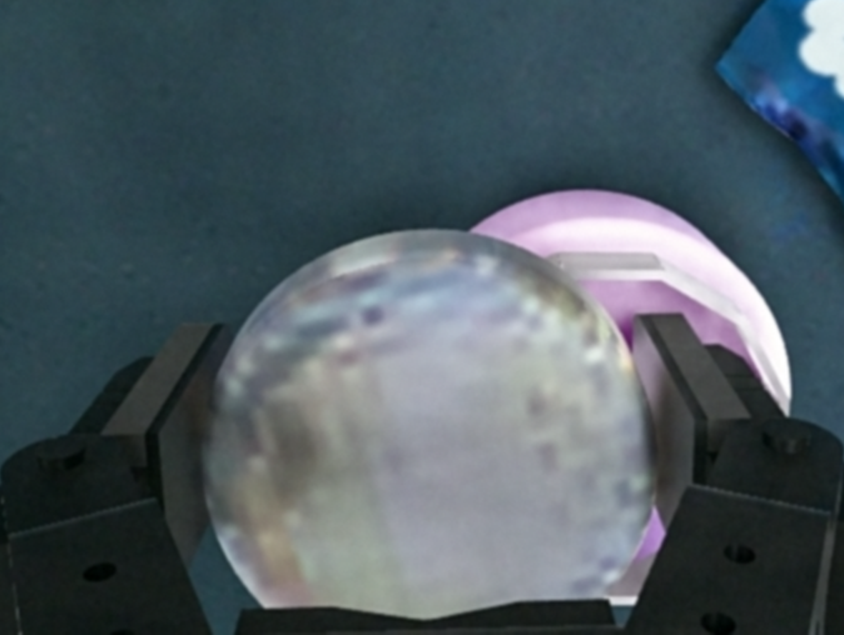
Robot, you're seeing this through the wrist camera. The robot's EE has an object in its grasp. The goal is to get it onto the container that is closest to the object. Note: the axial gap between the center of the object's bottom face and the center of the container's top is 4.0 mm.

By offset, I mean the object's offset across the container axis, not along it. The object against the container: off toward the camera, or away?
toward the camera
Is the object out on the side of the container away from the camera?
No
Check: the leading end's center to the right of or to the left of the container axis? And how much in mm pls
Left, 23.9 mm
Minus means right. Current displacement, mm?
23.9 mm
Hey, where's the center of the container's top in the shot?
[604, 445]
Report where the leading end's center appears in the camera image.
[431, 437]
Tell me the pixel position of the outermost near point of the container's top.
[579, 268]
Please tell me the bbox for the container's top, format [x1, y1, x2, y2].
[419, 269, 787, 606]
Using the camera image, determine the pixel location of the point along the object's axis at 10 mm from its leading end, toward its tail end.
[431, 475]
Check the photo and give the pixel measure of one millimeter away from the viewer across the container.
6.3
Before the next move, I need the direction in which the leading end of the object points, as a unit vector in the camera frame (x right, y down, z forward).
[-0.03, -0.23, 0.97]
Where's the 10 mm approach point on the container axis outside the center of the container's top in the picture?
[616, 482]
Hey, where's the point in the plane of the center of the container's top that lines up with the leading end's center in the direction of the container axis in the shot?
[431, 423]
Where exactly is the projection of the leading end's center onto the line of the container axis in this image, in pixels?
[609, 459]
